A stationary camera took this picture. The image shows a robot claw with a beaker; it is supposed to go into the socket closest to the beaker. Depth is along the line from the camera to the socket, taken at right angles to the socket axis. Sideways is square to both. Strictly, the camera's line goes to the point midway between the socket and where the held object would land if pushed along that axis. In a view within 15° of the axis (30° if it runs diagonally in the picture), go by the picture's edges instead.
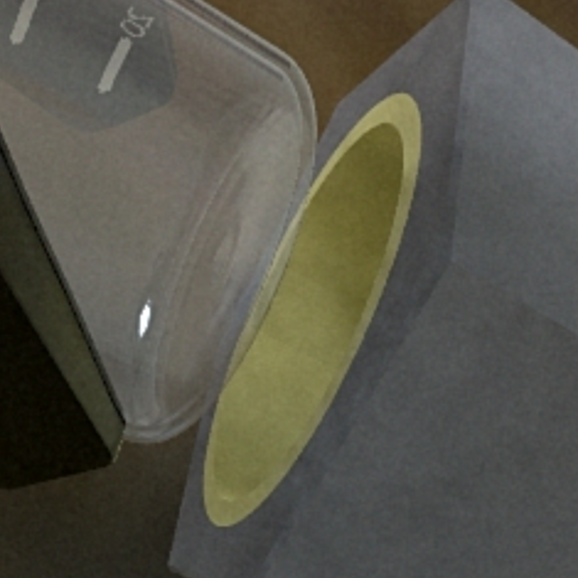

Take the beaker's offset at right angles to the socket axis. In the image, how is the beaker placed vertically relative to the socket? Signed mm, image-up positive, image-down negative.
+1 mm

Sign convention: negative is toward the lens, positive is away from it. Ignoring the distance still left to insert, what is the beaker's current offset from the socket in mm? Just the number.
-2

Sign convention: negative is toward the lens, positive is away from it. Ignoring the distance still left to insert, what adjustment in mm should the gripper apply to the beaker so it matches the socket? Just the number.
2

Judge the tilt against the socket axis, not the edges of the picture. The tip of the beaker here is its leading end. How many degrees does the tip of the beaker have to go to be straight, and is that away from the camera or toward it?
5.1°, toward the camera

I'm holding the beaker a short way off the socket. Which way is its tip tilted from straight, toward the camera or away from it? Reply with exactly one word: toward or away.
away
